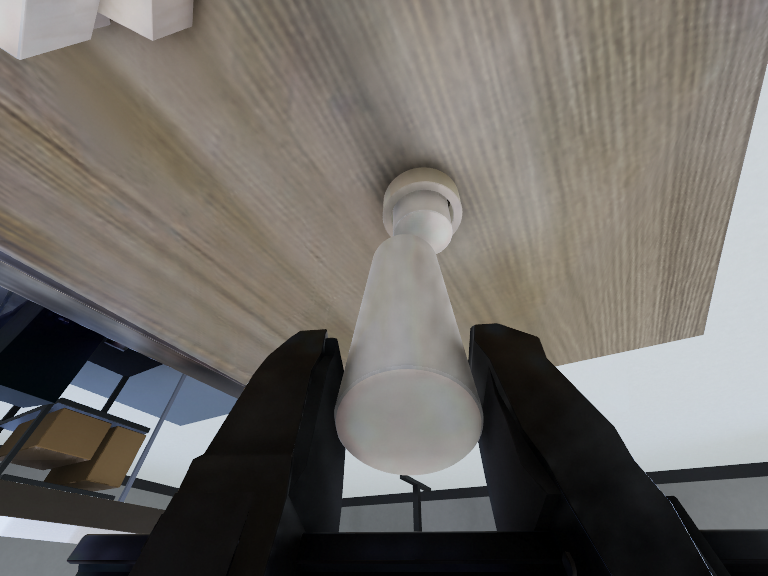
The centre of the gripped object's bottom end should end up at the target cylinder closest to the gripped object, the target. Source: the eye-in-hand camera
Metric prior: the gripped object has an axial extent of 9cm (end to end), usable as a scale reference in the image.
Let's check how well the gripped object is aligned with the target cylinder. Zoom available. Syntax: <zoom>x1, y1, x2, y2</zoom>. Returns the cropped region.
<zoom>180, 120, 570, 510</zoom>
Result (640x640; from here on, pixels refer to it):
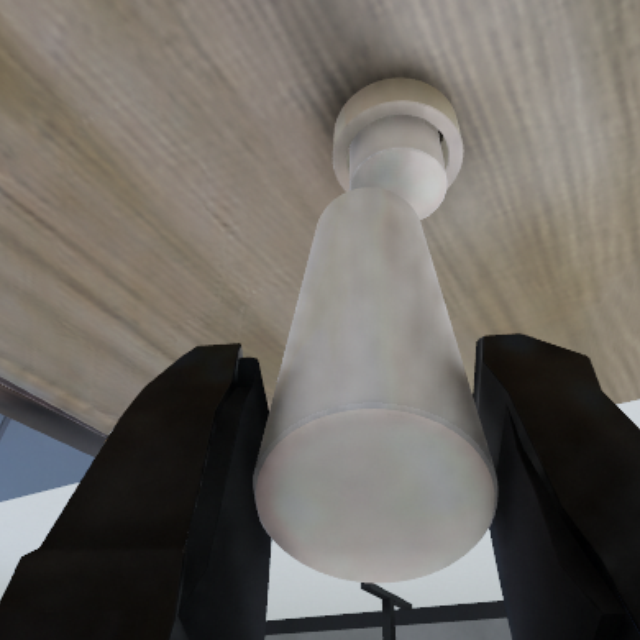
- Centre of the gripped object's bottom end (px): x=368, y=239
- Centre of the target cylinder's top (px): x=397, y=190
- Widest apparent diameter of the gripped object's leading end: 108 px
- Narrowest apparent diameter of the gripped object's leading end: 100 px
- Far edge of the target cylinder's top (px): x=398, y=227
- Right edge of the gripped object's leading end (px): x=422, y=236
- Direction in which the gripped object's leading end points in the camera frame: [0.05, -0.42, 0.91]
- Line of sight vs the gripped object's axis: 21 degrees
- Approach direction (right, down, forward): [0.03, -0.73, 0.69]
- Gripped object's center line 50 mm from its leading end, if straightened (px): x=371, y=401
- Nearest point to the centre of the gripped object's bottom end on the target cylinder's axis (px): x=401, y=231
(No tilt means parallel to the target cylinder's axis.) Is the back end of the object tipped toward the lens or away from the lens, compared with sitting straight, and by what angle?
Toward the lens, 22°
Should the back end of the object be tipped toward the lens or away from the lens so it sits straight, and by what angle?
Away from the lens, 22°
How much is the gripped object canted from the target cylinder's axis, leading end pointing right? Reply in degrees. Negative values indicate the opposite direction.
-1
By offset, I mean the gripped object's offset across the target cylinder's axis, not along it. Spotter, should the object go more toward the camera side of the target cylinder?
Yes
